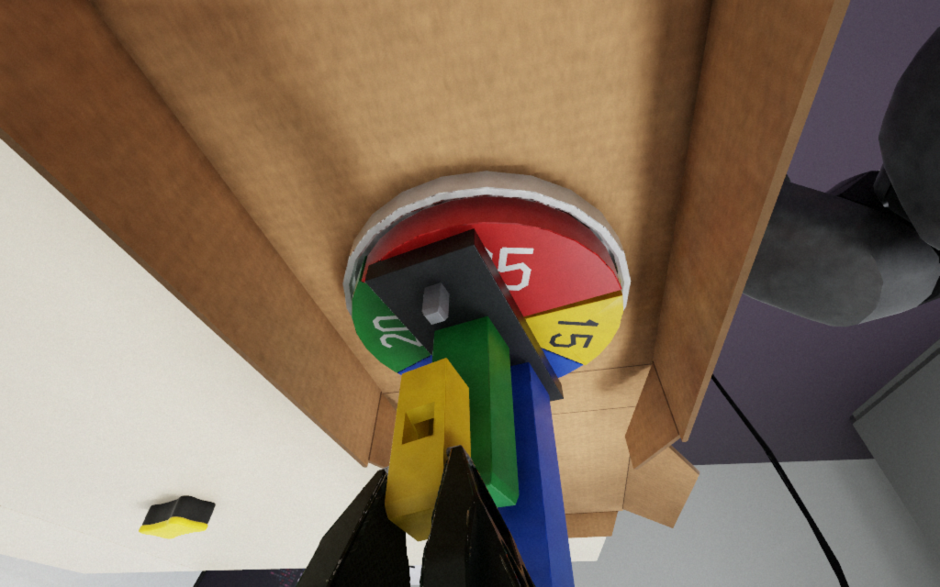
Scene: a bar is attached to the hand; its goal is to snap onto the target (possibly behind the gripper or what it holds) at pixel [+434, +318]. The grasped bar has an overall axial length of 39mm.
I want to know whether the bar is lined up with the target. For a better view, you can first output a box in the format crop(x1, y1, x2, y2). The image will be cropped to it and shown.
crop(320, 270, 590, 540)
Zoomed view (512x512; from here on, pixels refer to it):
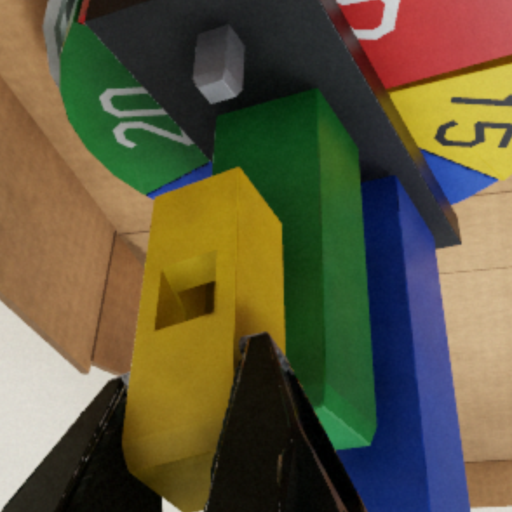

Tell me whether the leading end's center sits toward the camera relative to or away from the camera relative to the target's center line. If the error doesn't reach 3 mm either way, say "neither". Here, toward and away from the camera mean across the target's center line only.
neither

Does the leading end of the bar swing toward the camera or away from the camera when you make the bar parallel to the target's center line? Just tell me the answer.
Toward

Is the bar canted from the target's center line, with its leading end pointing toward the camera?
No

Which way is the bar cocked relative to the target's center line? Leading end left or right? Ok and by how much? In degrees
Left, 1°

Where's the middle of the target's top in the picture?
x=217, y=92

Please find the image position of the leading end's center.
x=219, y=209

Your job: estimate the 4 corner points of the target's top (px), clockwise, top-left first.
x=193, y=87, x=224, y=78, x=240, y=98, x=209, y=106

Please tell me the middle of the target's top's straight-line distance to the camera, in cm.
13.6 cm

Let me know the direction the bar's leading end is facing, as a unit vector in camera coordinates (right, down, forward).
[-0.02, -0.61, 0.80]

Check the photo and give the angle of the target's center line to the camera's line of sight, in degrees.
51°

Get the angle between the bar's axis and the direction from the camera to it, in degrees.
49°

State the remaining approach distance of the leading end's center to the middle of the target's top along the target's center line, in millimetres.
23.6 mm

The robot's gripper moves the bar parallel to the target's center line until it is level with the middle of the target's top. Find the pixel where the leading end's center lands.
x=227, y=86
